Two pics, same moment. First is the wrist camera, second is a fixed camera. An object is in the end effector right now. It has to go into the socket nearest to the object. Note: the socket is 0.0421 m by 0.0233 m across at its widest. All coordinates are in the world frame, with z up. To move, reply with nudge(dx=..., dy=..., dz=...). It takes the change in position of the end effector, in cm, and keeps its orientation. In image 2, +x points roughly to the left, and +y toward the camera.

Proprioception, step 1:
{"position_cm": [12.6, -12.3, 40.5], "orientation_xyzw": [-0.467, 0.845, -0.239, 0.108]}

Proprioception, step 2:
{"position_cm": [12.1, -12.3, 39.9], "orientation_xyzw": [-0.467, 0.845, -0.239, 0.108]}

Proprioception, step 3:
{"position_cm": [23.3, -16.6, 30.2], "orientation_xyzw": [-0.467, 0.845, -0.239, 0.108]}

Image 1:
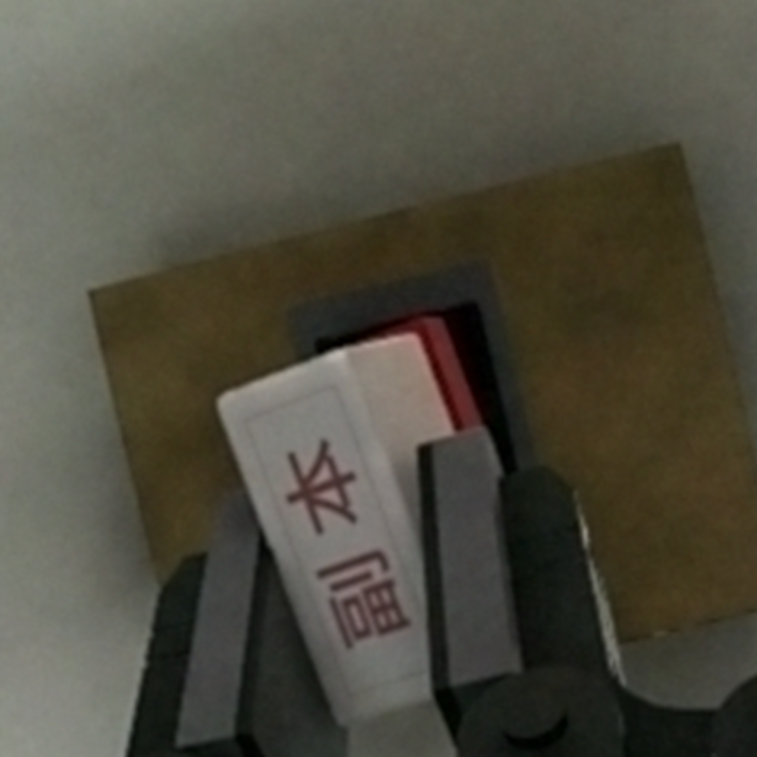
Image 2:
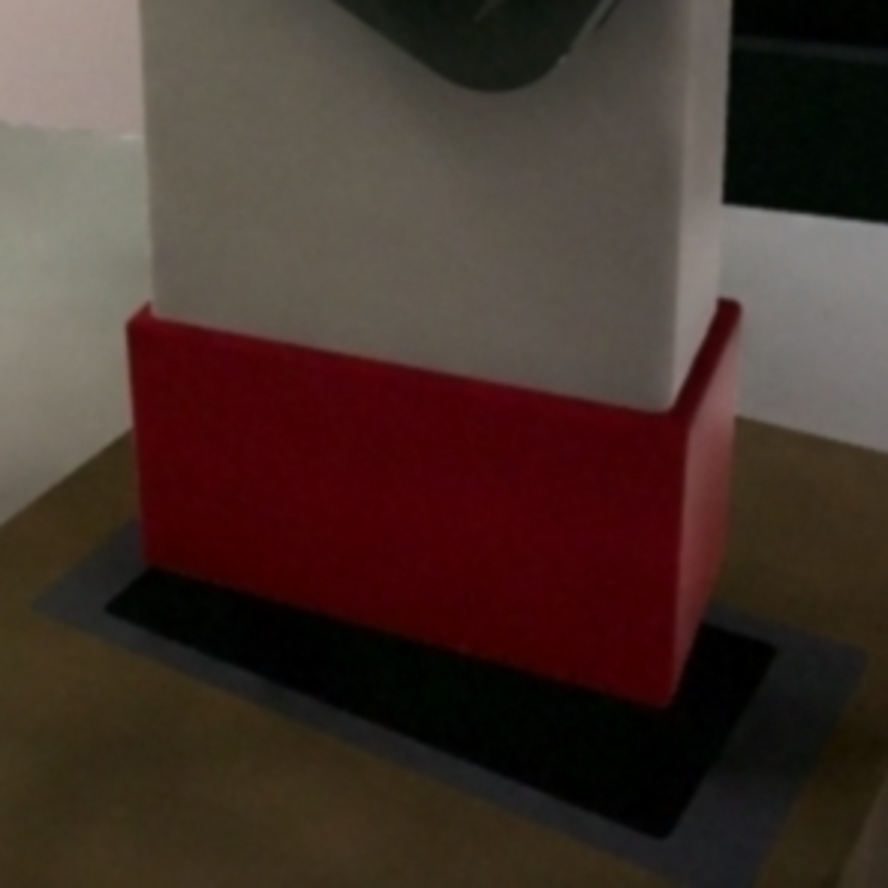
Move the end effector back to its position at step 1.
nudge(dx=-10.7, dy=4.3, dz=10.3)

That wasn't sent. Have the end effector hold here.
nudge(dx=0.0, dy=0.0, dz=0.0)
